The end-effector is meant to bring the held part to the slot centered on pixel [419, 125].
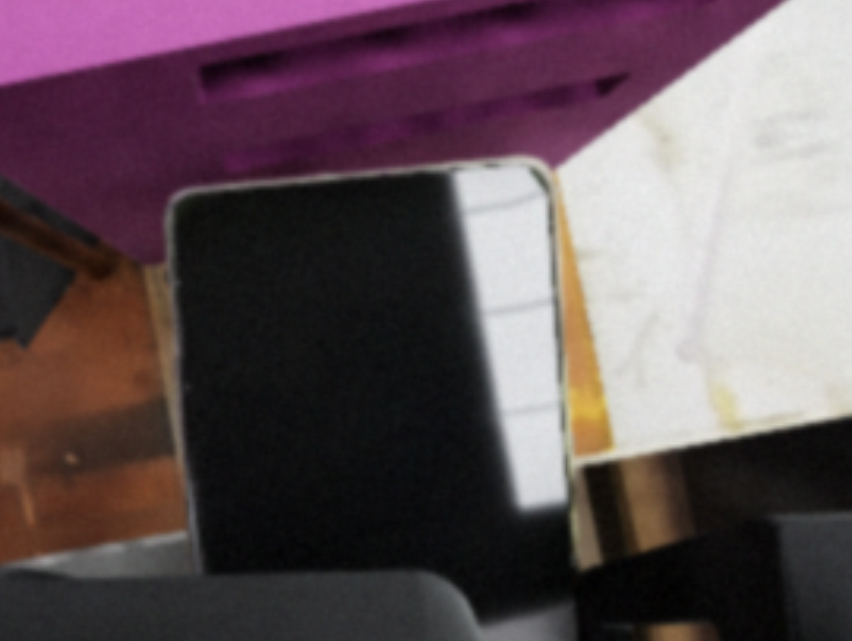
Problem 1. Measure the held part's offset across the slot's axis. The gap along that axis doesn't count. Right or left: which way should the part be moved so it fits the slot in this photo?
right
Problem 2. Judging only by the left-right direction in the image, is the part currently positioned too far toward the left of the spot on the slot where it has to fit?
Yes
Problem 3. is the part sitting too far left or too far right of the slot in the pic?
too far left
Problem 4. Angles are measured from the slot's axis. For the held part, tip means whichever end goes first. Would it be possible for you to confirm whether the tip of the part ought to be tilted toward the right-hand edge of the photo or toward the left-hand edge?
It ought to be tilted toward the left-hand edge.
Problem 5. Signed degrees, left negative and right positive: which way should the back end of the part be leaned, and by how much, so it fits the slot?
+7°
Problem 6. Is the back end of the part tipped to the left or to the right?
left
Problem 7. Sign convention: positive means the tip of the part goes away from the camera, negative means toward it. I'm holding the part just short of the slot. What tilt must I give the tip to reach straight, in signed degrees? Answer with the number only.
5
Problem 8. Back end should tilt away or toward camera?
toward
